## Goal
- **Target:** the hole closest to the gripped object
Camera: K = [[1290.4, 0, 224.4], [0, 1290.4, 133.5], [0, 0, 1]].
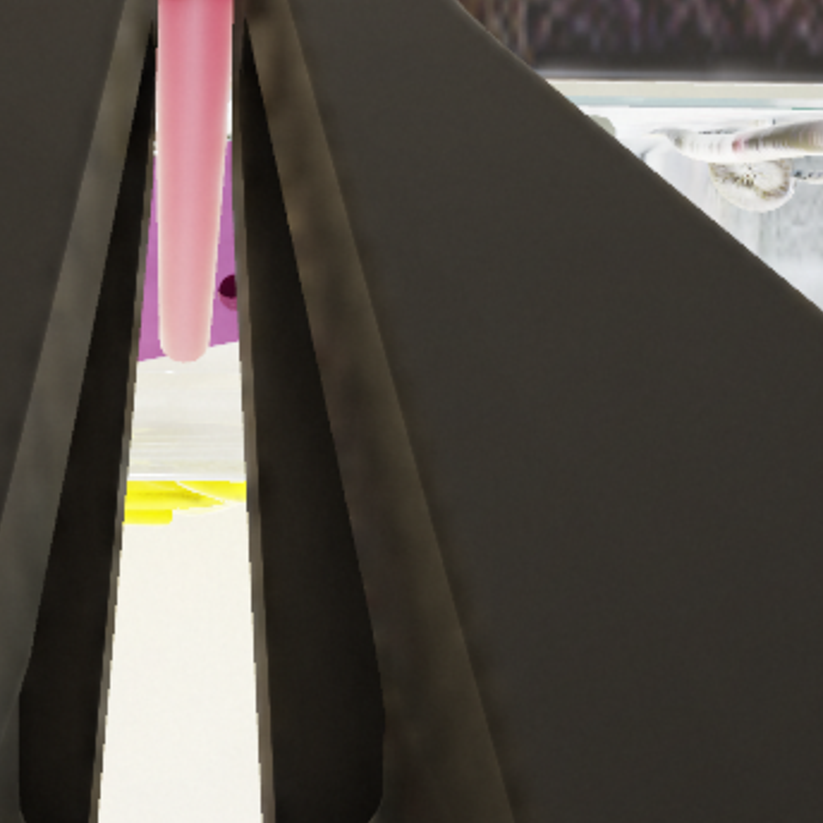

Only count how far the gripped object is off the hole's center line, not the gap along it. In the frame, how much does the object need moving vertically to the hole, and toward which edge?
2.5 mm, toward the bottom edge

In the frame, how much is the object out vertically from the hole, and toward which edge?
2.5 mm, toward the top edge

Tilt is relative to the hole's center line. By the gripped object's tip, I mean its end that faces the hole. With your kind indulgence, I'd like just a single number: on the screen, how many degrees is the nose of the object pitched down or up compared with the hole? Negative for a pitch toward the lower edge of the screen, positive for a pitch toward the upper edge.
-32.9°

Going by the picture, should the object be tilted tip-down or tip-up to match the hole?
tip-up

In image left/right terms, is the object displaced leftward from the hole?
Yes
